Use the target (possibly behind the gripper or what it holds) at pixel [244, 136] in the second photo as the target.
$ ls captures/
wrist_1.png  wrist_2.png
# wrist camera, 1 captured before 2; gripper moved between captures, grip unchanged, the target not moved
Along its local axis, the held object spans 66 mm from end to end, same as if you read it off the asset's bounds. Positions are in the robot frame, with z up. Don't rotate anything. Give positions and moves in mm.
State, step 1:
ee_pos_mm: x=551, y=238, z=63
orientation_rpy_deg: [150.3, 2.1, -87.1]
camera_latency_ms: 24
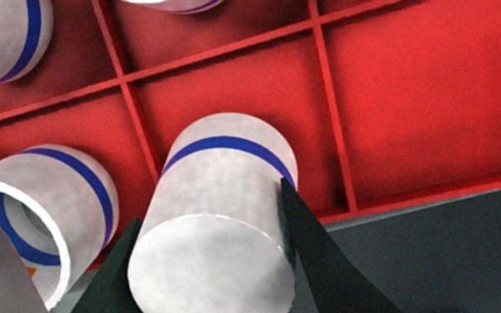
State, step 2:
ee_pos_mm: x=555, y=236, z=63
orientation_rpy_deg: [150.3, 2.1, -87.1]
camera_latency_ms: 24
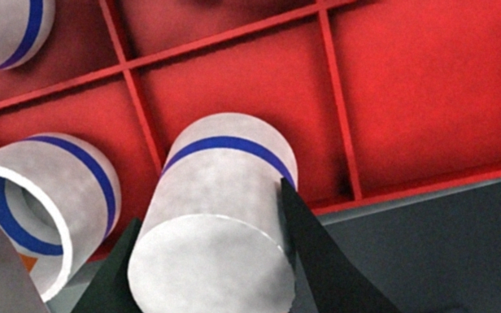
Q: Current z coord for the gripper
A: 63
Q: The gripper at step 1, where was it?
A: x=551, y=238, z=63
